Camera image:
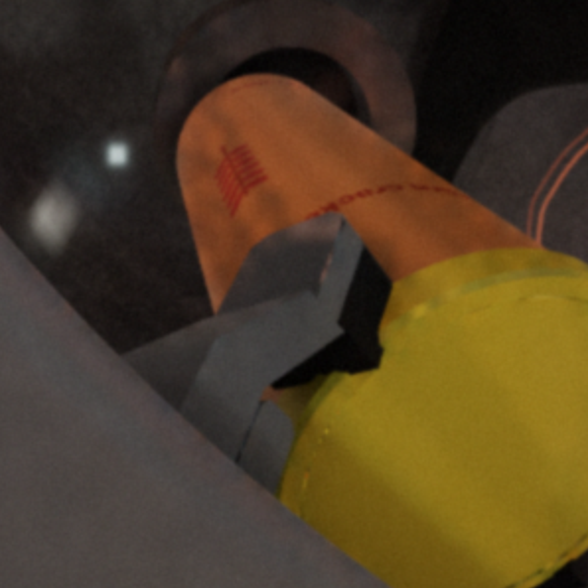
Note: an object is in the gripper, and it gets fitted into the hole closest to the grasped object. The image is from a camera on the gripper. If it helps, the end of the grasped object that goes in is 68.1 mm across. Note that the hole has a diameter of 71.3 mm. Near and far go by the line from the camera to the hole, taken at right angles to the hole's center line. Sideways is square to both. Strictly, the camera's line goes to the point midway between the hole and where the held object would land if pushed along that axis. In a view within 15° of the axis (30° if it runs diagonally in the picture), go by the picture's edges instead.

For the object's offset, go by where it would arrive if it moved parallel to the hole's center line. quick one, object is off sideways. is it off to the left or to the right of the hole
to the left
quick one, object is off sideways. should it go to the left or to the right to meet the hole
to the right
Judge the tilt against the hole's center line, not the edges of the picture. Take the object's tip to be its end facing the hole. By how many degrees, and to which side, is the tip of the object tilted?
3° to the left
